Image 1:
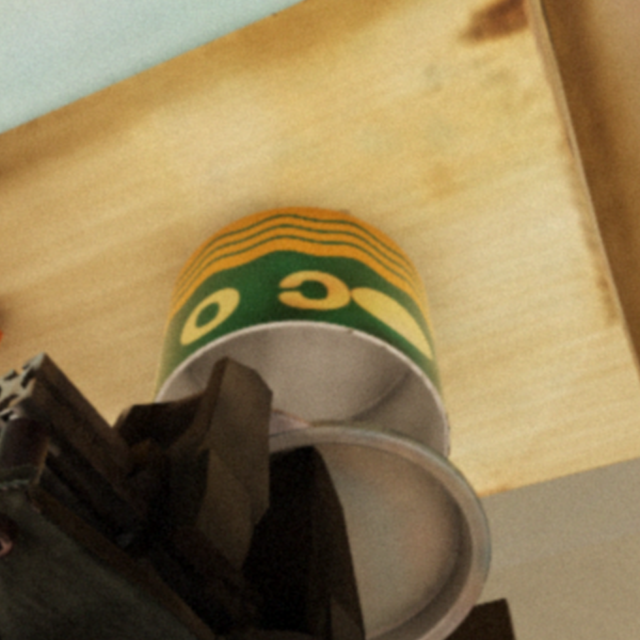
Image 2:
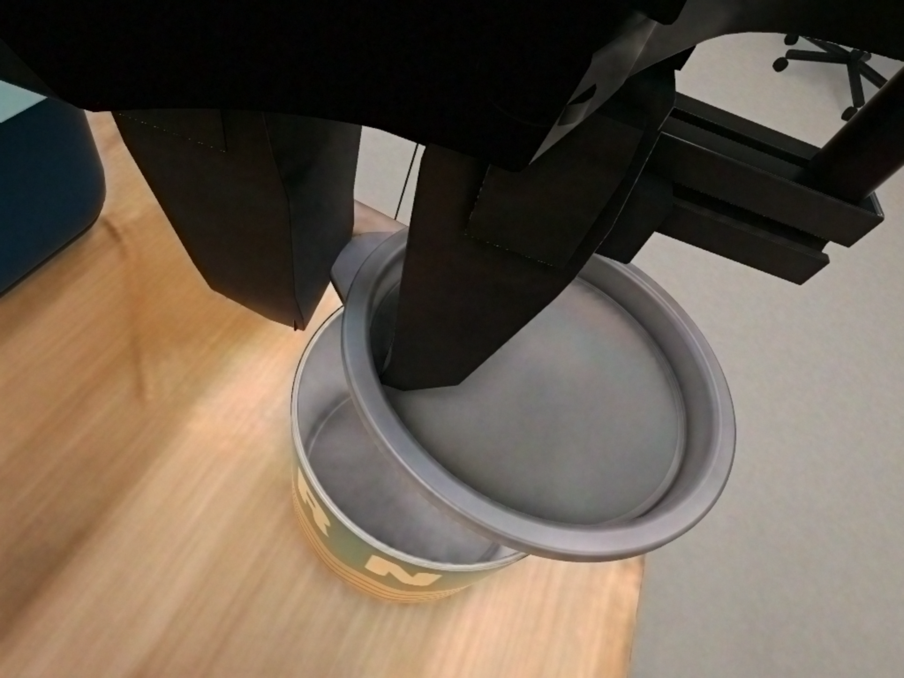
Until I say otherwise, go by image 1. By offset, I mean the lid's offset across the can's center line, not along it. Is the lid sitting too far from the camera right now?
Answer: Yes
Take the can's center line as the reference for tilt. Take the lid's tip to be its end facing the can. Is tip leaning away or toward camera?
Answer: away
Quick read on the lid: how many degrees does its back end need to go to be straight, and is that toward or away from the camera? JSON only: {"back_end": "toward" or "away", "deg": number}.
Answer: {"back_end": "away", "deg": 4}
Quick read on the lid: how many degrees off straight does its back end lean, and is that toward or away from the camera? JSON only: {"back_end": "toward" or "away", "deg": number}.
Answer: {"back_end": "toward", "deg": 4}
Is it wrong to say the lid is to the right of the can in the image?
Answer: No
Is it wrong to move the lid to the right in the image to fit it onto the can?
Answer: Yes
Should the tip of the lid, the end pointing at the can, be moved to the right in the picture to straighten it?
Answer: Yes
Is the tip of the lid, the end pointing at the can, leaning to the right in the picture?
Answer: No
